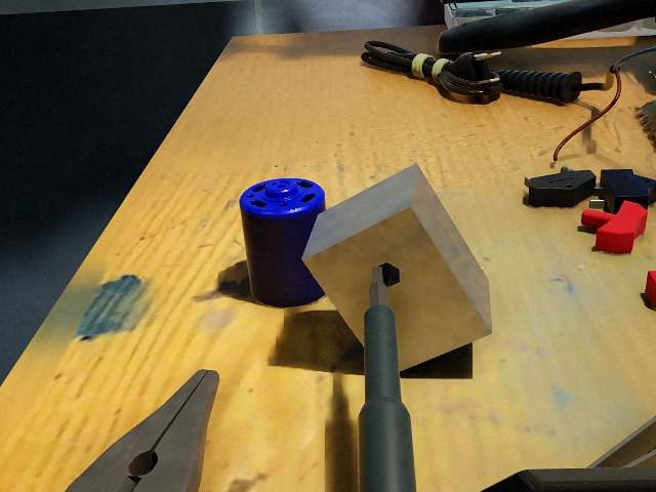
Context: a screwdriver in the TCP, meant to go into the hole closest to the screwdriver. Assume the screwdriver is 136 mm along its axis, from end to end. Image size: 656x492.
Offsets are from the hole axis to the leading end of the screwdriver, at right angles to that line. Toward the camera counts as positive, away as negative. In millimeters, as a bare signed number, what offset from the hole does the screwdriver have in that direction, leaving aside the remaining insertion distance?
3.0
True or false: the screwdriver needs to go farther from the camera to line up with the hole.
True
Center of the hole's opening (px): [387, 275]
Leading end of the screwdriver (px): [377, 267]
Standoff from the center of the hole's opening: 2.2 mm
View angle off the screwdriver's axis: 39°
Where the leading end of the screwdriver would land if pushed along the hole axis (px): [377, 263]
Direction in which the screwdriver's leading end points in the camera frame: [0.02, -0.60, 0.80]
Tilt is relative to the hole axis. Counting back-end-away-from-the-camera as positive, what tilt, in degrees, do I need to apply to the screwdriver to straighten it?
-7 degrees
